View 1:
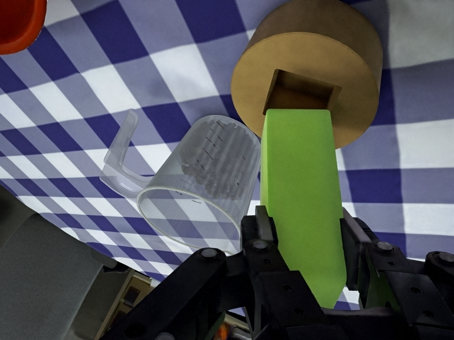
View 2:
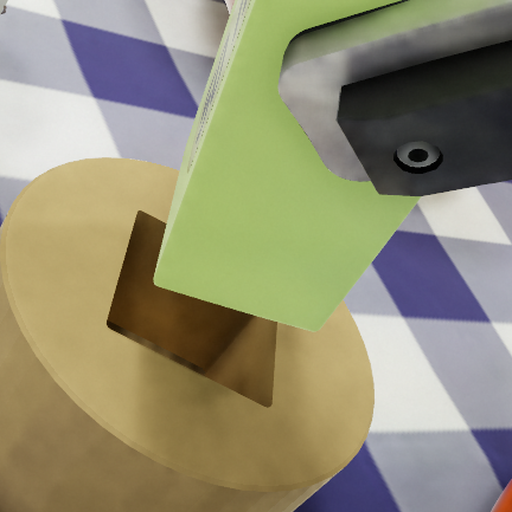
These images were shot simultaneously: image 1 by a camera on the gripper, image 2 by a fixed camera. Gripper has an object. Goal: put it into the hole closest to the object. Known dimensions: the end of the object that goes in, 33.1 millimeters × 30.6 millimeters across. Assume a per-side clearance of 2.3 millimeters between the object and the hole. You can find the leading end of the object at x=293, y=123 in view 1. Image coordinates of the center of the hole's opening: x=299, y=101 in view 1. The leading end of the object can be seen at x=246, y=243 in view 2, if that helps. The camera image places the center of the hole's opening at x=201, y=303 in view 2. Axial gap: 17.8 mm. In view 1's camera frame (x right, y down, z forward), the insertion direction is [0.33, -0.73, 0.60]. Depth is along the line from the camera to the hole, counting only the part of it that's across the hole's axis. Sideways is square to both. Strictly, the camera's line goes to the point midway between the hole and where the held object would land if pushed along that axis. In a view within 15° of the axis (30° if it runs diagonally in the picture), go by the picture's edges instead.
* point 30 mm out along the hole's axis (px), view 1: x=287, y=137
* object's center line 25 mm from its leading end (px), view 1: x=295, y=164
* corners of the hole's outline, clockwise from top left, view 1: x=274, y=67, x=342, y=87, x=321, y=133, x=262, y=114
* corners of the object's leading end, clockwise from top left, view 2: x=185, y=157, x=332, y=198, x=312, y=335, x=153, y=292
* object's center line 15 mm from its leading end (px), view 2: x=270, y=197
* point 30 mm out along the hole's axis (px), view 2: x=284, y=197
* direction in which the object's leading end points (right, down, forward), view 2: [-0.16, 0.43, 0.89]
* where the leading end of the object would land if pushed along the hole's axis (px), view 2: x=199, y=304
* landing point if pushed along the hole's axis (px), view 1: x=299, y=102
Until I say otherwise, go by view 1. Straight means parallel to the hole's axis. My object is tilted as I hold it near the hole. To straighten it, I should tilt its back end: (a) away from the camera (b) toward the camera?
b
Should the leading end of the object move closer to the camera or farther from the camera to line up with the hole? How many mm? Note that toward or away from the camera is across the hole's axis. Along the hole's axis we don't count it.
0.5 mm closer
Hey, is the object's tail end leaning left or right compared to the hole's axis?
right
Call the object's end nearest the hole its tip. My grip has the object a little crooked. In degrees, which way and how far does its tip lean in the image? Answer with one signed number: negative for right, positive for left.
18°
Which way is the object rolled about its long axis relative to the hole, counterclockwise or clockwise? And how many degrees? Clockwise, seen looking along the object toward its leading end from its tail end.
3° counterclockwise
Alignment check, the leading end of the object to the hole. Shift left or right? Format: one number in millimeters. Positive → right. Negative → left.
-0.3
